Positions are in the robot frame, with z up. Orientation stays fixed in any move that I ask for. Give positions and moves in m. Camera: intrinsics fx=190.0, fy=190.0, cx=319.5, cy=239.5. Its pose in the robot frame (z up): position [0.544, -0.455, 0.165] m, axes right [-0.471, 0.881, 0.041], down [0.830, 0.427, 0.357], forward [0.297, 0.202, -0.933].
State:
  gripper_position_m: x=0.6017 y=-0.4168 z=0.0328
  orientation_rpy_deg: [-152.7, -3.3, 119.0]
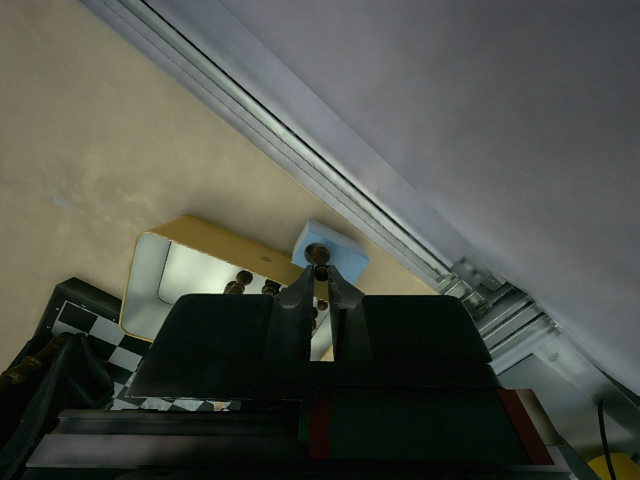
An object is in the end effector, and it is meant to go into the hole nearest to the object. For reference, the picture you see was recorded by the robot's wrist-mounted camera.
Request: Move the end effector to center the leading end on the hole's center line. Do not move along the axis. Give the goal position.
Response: x=0.6056 y=-0.4192 z=0.0328
